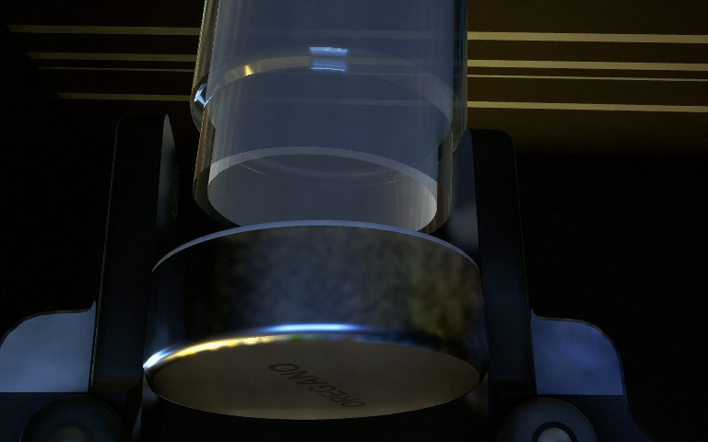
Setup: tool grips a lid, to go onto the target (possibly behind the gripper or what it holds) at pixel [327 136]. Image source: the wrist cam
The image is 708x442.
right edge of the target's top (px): (460, 146)
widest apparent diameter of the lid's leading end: 332 px
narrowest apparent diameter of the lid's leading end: 117 px
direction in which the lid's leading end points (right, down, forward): [-0.03, -0.91, 0.42]
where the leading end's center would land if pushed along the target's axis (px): (330, 110)

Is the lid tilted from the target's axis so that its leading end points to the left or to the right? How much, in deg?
left, 4°

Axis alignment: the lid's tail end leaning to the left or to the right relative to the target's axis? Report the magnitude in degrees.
right, 4°

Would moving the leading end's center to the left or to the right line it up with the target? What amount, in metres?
left, 0.0001 m

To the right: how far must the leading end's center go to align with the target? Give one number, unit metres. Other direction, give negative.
-0.0001
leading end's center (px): (316, 287)

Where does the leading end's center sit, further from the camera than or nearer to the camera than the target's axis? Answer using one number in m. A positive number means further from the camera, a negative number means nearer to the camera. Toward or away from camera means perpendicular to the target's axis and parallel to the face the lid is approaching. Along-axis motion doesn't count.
-0.0082
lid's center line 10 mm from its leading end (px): (317, 359)

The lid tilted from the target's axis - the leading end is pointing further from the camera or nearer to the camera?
further

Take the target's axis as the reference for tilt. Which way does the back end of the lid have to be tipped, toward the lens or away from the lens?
Away from the lens
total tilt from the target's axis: 5°
